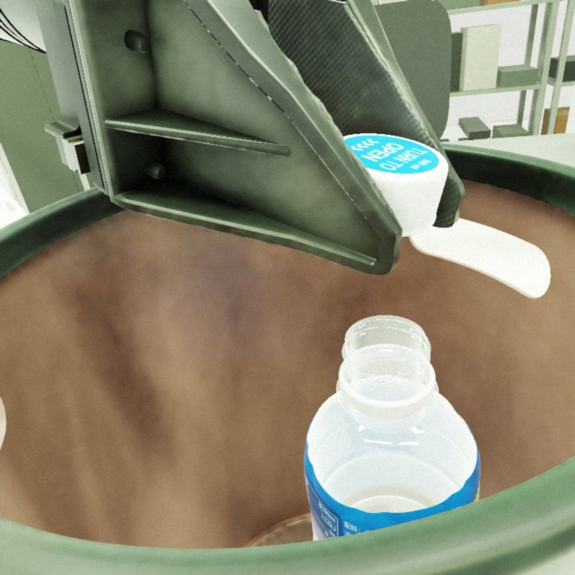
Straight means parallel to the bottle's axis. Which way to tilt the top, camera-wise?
Away from the camera.
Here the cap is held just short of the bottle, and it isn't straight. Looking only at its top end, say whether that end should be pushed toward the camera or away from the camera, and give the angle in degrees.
Away from the camera, 6°
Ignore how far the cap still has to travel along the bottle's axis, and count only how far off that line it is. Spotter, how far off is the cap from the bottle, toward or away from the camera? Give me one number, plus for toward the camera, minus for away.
-1.1 mm
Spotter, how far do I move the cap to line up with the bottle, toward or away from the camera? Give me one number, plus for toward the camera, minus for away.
+1.1 mm
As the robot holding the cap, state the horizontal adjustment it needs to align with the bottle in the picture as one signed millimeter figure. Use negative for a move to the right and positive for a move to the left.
-2.0 mm
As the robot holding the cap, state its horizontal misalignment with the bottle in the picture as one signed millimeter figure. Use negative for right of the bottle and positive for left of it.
+2.0 mm
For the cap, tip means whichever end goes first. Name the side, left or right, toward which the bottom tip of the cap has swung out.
left
